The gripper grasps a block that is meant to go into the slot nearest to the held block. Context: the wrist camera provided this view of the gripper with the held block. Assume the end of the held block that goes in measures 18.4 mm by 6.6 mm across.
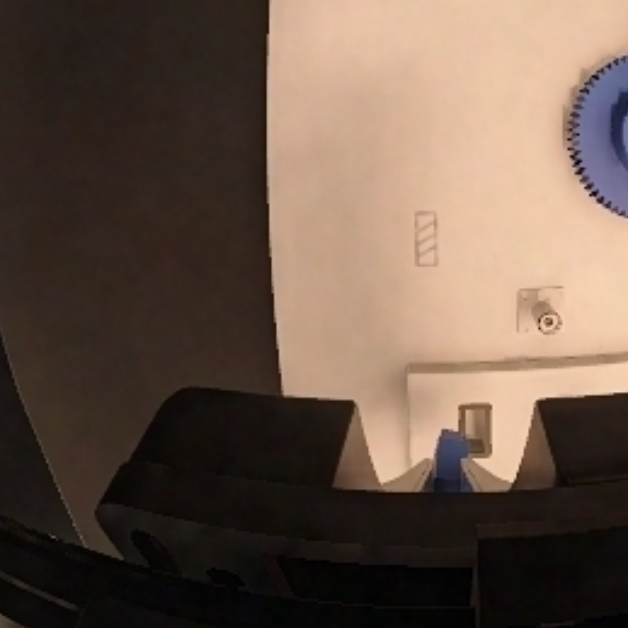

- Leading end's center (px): x=445, y=454
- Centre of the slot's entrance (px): x=475, y=431
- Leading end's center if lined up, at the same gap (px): x=479, y=467
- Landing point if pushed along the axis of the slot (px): x=445, y=418
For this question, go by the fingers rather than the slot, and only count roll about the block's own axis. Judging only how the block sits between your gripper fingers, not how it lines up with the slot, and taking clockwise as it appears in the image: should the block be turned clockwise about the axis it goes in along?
No
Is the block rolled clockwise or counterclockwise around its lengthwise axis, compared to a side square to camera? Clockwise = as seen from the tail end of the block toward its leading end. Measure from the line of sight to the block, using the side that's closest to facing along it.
Clockwise
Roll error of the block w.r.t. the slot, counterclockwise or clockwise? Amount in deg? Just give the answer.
Clockwise, 14 degrees
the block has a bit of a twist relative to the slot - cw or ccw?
cw
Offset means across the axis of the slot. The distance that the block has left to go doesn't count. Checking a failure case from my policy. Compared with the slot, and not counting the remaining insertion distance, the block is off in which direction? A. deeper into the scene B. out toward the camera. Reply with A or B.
B
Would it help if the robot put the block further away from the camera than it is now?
Yes
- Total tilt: 4 degrees
